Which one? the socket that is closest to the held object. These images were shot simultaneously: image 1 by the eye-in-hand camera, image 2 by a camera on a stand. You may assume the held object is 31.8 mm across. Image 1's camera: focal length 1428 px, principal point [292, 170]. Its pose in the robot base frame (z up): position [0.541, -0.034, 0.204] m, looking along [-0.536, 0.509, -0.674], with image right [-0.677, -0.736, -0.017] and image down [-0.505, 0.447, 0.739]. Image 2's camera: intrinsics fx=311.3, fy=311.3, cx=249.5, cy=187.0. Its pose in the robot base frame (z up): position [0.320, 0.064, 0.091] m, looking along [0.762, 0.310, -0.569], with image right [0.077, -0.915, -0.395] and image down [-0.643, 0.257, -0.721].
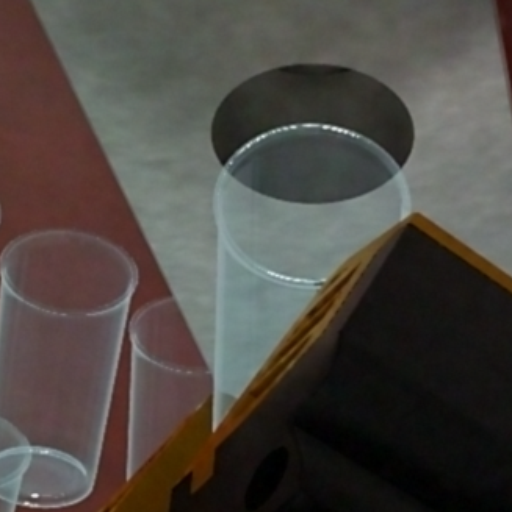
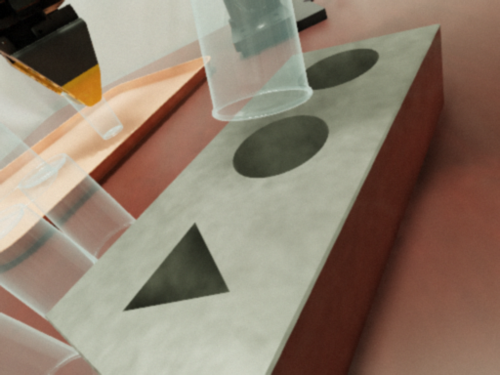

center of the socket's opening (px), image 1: [312, 137]
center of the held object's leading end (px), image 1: [311, 205]
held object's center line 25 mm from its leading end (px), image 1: [308, 301]
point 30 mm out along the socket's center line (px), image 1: [310, 276]
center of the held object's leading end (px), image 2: [261, 104]
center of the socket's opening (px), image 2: [278, 144]
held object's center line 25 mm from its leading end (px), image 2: [243, 15]
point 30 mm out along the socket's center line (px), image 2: [242, 60]
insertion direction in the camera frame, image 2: [0.40, 0.72, 0.57]
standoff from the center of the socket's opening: 15.5 mm
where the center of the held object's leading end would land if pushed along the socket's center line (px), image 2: [278, 143]
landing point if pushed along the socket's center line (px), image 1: [312, 136]
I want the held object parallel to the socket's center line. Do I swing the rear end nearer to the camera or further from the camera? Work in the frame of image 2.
nearer
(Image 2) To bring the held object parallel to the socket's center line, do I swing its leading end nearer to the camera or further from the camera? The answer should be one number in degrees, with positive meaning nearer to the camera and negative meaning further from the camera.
-9
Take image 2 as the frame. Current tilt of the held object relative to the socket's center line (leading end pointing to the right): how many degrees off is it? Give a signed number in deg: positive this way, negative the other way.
-11
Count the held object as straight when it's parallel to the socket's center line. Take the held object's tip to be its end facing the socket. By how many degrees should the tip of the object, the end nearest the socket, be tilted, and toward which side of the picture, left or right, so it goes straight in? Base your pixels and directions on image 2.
11° to the right
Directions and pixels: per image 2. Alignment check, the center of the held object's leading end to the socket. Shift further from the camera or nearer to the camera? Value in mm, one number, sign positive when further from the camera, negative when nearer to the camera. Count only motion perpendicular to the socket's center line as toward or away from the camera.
-0.1
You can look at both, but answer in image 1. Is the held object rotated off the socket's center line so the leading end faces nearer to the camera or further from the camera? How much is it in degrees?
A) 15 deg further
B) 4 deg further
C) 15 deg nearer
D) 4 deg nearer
A
